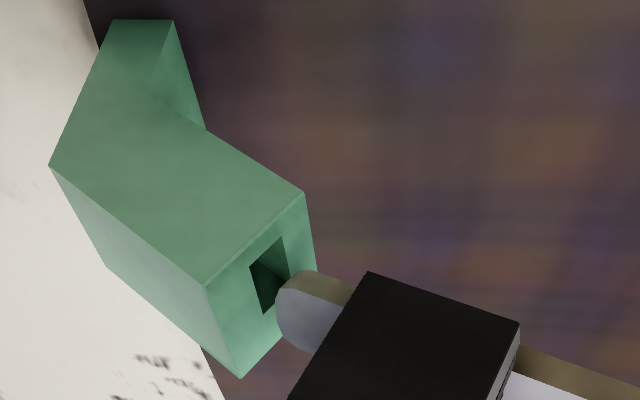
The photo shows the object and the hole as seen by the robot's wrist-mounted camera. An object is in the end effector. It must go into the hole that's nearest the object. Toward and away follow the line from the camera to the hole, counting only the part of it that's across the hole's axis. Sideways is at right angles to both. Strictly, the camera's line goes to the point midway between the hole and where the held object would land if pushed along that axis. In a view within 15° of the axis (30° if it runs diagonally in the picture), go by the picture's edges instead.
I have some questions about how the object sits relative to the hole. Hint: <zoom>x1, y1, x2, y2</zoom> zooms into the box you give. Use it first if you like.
<zoom>180, 210, 350, 380</zoom>
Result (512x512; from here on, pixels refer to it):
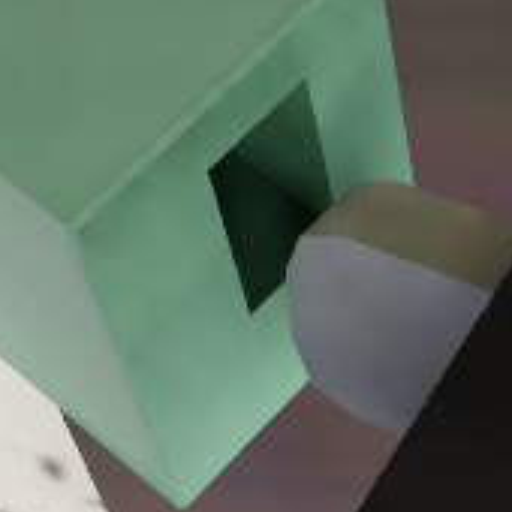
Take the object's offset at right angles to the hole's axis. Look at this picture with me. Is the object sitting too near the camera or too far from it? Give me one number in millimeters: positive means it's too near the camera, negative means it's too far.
-6 mm
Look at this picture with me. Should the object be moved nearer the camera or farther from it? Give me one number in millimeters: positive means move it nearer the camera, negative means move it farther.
+6 mm
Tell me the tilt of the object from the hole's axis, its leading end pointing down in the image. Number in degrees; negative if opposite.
+13.2
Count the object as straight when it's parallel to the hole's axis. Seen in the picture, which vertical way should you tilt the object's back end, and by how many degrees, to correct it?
Down, 13.2°
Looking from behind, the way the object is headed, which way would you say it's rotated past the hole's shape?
Clockwise.
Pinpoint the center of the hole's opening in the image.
(277, 200)
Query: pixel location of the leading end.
(316, 276)
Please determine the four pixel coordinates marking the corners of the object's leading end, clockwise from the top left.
(282, 229), (338, 175), (348, 320), (294, 376)
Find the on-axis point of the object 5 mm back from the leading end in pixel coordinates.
(376, 300)
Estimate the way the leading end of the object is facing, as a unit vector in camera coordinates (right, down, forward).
[-0.85, -0.26, 0.46]
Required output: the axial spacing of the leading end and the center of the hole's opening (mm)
3 mm
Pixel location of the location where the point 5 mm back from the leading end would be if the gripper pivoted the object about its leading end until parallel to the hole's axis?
(369, 316)
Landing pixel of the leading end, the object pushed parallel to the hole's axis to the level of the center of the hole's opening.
(287, 255)
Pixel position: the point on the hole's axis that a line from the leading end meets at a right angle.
(307, 222)
